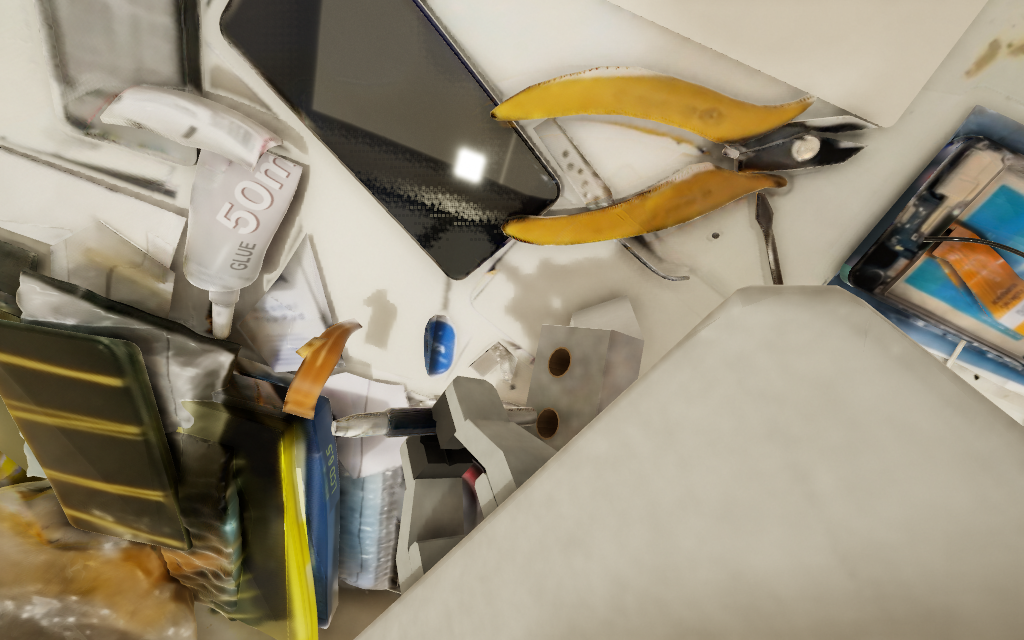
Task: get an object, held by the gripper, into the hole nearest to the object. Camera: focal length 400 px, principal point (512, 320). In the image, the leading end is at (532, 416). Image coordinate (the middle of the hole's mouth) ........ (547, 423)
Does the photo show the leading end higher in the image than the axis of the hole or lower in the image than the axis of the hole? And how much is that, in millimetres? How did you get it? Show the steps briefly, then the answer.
Leading end at (532, 416), hole at (547, 423)
Gap along the axis ≈ 9.3 mm
Pushed straight in, it lands at (547, 417)
Its miss has a component of 5.5 px toward the top of the picture
Scale that way ≈ 2.36 px/mm
Offset = 5.5 / 2.36 = 2.3 mm
So: higher, 2.3 mm
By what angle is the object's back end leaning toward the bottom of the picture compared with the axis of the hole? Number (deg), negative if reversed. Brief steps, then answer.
Leading end at (532, 416)
50 mm back along its center line: (432, 422)
If it were straight, that would be at (427, 405)
The difference has a component of 16.0 px toward the bottom of the picture
At about 3.03 px/mm, that's 16.0 / 3.03 = 5.3 mm
Its back end leans asin(5.3 / 50) = 6° that way, so its leading end points toward the top of the picture
So: 6
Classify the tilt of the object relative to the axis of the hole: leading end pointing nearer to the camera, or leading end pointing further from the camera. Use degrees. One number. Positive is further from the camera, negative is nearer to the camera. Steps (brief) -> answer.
Leading end at (532, 416)
50 mm back along its center line: (432, 422)
If it were straight, that would be at (427, 405)
The difference has a component of 6.3 px nearer to the camera
At about 1.46 px/mm, that's 6.3 / 1.46 = 4.3 mm
Its back end leans asin(4.3 / 50) = 5° that way, so its leading end points further from the camera
So: 5
